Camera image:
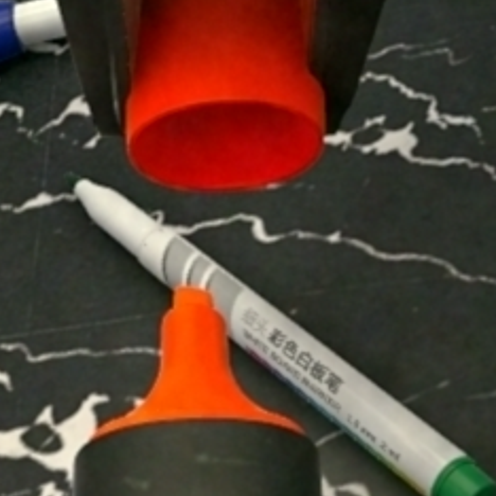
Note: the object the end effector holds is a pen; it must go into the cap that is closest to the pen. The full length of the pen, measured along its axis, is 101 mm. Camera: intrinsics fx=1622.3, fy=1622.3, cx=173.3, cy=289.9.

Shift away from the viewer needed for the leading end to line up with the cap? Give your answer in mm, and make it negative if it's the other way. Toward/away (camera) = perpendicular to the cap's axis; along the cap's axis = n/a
2.2

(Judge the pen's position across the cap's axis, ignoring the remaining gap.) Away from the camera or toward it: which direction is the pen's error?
Toward the camera.

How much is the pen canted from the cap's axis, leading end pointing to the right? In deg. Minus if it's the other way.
-1

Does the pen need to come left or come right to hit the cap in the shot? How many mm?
Right, 4.3 mm

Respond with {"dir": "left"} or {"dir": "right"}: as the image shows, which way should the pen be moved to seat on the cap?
{"dir": "right"}

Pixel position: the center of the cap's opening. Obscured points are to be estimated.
(225,147)

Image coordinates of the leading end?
(193,285)

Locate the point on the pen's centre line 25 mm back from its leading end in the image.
(196,447)

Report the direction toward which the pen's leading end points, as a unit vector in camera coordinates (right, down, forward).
[0.00, -0.73, 0.68]

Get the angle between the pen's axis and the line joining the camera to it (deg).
47°

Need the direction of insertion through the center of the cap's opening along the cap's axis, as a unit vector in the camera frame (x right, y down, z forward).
[0.01, -0.74, 0.67]

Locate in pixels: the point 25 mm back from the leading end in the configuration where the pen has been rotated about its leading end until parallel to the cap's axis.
(192,449)

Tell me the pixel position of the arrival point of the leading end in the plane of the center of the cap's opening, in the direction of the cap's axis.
(193,135)
